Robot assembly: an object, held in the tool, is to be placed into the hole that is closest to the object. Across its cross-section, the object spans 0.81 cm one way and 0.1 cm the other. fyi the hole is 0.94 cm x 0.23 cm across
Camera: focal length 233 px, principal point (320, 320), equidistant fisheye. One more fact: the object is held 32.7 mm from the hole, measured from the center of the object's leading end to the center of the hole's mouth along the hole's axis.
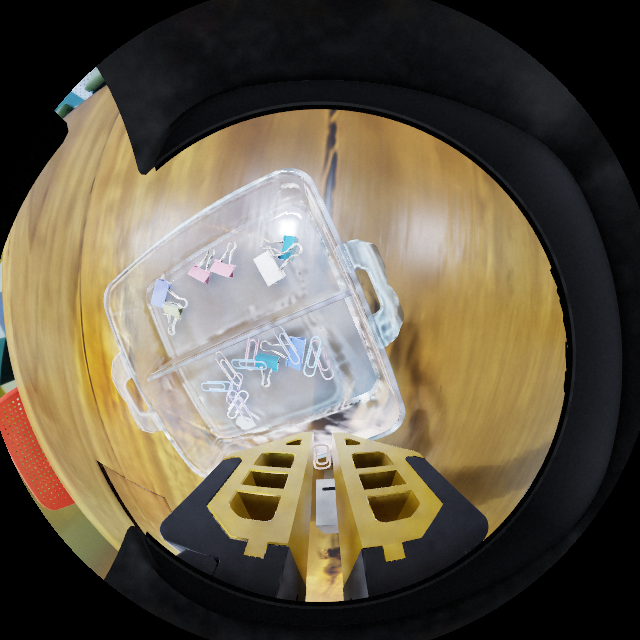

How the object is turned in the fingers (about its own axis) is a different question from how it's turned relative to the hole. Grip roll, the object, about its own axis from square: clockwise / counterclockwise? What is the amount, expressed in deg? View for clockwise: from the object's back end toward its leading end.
Counterclockwise, 6°

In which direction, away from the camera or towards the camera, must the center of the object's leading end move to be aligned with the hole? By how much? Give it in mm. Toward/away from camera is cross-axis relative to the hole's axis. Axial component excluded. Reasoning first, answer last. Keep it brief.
Leading end at (322, 468), hole at (329, 488)
Gap along the axis ≈ 32.7 mm
Pushed straight in, it lands at (329, 488)
Its miss has a component of 0.1 px away from the camera
Scale that way ≈ 1.47 px/mm
Offset = 0.1 / 1.47 = 0.1 mm
=> Towards, 0.1 mm

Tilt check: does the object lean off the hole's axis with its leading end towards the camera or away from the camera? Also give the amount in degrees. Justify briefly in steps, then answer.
Leading end at (322, 468)
20 mm back along its center line: (322, 453)
If it were straight, that would be at (316, 450)
The difference has a component of 3.8 px towards the camera
At about 2.01 px/mm, that's 3.8 / 2.01 = 1.9 mm
Its back end leans asin(1.9 / 20) = 5° that way, so its leading end points away from the camera
=> Away, 5°

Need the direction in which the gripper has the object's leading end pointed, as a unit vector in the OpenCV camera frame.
[0.02, 0.83, 0.55]

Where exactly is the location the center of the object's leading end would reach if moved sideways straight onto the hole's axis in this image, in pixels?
(322, 468)
